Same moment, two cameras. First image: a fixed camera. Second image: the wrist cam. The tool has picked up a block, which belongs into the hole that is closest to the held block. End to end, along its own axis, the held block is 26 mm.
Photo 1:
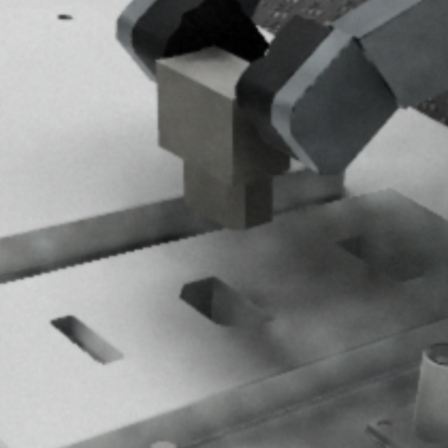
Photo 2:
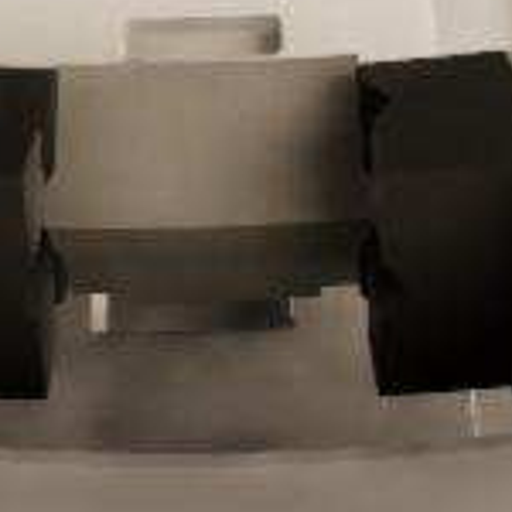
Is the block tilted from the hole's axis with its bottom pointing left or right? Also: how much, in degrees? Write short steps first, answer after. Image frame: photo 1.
Bottom at x=224, y=210
20 mm back along its center line: x=223, y=104
If it were straight, that would be at x=232, y=103
The difference has a component of 9.2 px left
At about 6.03 px/mm, that's 9.2 / 6.03 = 1.5 mm
Its top leans asin(1.5 / 20) = 4° that way, so its bottom points right
So: Right, 4°

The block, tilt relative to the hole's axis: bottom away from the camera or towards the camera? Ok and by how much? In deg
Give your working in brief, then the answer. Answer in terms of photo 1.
If it were straight, the block would be seen about 65° from end-on
It's seen about 64° from end-on
Its top leans 65 - 64 = 1° towards the camera, so its bottom points away from the camera
So: Away, 1°

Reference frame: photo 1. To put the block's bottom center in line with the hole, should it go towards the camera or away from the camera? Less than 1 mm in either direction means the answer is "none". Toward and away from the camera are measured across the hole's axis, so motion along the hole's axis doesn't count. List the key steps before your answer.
Photo 1: bottom at x=224, y=210, hole at x=222, y=303
Photo 2: bottom at x=215, y=256, hole at x=191, y=282
Let g be the gap along the axis, d the offset away from photo 1's camera, and s the offset to the right in photo 1
s ≈ -0.8 mm
In photo 1 it looks 16.4 mm out along the axis: 0.88 g + 0.48 d = 16.4
In photo 2 it looks 1.6 mm out along the axis: 0.22 g - 0.79 d - 0.57 s = 1.6
Solving: g = 16.9 mm, d = 3.2 mm
So: Towards
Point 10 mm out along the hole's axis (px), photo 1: x=225, y=253
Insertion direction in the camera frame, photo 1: [-0.16, 0.88, 0.45]
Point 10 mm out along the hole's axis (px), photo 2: x=183, y=259
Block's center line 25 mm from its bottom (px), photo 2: x=207, y=146
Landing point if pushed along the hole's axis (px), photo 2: x=224, y=296
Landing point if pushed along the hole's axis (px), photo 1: x=218, y=294

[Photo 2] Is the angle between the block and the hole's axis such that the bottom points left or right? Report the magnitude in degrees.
Left, 2°
